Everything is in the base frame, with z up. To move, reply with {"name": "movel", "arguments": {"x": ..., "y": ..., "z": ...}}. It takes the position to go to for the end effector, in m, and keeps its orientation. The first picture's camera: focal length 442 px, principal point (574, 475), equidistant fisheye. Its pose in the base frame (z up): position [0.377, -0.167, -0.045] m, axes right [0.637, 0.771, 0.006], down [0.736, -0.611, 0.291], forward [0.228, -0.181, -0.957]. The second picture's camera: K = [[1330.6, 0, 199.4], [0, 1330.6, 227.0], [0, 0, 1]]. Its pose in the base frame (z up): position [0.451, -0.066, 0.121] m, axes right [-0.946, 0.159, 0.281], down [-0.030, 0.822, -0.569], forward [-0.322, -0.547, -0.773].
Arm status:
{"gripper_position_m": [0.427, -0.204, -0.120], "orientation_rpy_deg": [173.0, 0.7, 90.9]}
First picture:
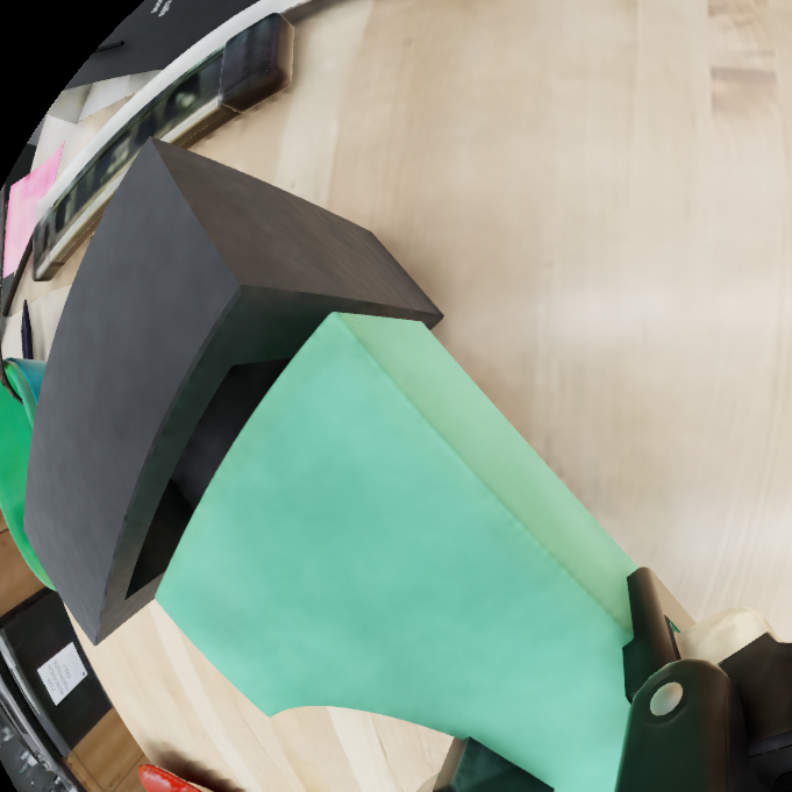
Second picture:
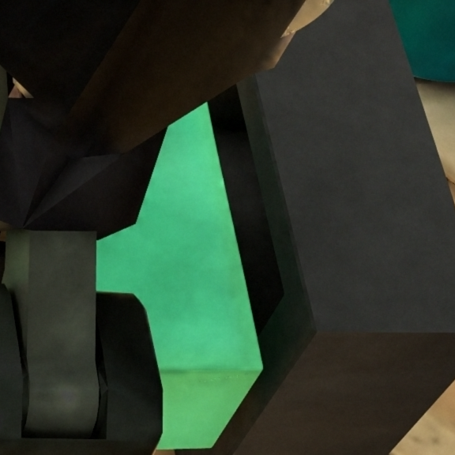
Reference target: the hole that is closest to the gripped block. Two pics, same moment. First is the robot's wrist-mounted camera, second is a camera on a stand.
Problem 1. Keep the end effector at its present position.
{"name": "movel", "arguments": {"x": 0.427, "y": -0.204, "z": -0.120}}
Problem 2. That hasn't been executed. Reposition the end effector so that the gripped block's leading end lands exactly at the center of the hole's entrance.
{"name": "movel", "arguments": {"x": 0.417, "y": -0.227, "z": -0.127}}
